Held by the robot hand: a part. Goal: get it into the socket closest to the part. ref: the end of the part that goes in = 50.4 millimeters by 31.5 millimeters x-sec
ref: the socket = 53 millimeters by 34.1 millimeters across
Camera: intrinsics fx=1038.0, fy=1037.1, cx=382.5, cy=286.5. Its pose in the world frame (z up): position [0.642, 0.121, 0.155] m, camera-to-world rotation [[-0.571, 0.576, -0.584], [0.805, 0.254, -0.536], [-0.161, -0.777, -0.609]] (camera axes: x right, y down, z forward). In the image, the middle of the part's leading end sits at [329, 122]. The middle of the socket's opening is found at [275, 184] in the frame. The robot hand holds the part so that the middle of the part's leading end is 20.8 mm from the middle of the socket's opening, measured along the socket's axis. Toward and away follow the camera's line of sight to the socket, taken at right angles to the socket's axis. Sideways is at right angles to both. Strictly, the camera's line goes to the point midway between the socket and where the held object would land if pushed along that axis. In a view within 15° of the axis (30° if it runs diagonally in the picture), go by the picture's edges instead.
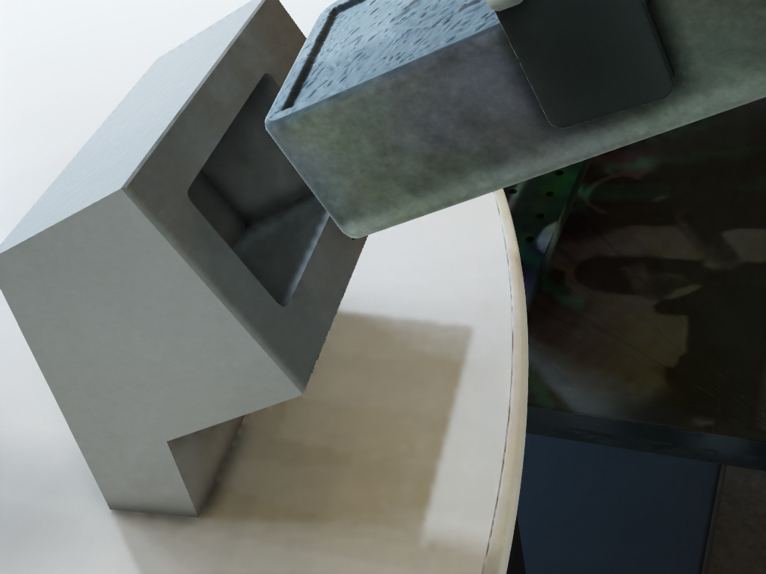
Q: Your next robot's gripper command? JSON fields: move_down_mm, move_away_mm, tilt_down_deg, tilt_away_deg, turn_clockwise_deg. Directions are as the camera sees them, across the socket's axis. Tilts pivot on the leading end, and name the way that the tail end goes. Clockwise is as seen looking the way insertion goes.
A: {"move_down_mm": 7.0, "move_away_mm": 1.1, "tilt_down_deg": -4, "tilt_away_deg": -1, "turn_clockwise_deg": 3}
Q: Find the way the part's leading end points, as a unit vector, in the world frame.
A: [0.34, -0.86, -0.37]
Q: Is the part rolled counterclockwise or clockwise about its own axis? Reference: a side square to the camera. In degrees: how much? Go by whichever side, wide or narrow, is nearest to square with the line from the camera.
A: Counterclockwise, 24°
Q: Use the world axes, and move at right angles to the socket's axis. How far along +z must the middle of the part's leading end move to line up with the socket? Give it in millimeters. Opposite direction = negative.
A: -6.2
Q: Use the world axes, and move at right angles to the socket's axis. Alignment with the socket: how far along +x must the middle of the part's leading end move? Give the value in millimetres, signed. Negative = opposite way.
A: +0.2
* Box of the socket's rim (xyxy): [184, 69, 347, 311]
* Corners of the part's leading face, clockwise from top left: [317, 10], [388, 117], [342, 242], [256, 127]
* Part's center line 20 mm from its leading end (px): [407, 89]
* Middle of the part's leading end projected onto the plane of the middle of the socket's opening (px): [258, 158]
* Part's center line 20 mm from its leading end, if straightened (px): [404, 83]
